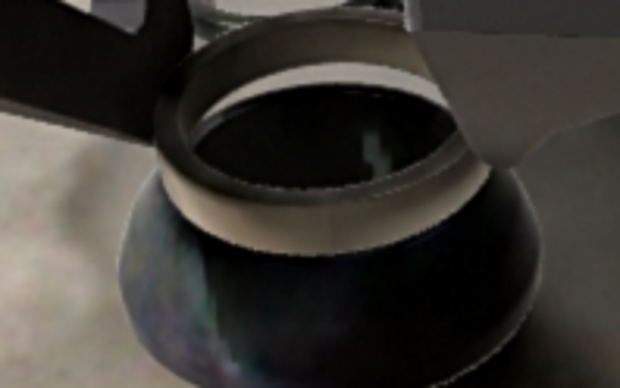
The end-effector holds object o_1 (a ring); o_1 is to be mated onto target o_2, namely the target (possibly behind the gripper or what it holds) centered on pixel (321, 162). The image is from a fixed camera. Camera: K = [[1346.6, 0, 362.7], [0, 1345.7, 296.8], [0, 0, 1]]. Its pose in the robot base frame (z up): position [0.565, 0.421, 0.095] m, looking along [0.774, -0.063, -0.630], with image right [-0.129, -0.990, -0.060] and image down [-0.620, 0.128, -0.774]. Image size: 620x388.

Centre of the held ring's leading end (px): (328, 144)
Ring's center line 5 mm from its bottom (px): (324, 104)
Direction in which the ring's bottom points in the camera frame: [0.08, 0.73, 0.68]
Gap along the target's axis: 4.7 mm
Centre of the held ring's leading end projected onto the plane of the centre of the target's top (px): (332, 182)

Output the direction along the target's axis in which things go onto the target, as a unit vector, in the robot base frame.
[0.00, 0.00, -1.00]

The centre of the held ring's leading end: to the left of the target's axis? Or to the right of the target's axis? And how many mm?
Right, 1.0 mm

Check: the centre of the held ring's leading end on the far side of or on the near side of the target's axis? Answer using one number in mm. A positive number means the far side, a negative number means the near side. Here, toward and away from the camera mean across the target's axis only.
-4.0

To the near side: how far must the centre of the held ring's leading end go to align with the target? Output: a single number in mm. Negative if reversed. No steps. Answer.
-4.0

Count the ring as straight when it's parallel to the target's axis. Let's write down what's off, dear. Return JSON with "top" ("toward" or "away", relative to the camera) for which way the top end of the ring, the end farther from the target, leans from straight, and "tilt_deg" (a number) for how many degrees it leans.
{"top": "toward", "tilt_deg": 4}

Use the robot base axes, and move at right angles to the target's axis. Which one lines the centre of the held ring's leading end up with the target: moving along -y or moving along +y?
+y

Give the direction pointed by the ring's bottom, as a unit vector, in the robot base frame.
[0.07, -0.02, -1.00]

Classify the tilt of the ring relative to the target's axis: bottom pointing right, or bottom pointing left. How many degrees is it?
Right, 1°
